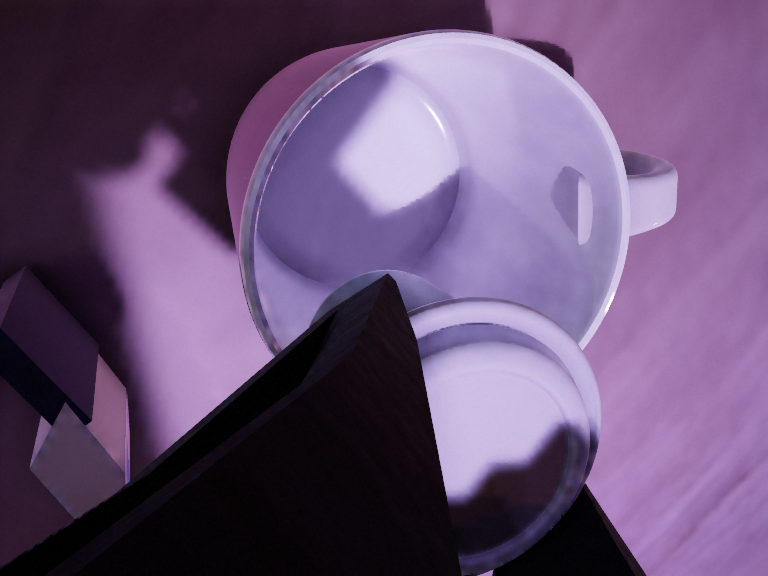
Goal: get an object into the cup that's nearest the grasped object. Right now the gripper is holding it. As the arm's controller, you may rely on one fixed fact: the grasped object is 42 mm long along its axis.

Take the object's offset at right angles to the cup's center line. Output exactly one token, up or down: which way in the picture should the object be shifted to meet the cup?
up
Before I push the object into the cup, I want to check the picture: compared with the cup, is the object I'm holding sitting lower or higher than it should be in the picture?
lower
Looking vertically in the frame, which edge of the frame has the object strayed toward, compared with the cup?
The bottom edge
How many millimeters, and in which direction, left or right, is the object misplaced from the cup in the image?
20.6 mm, left
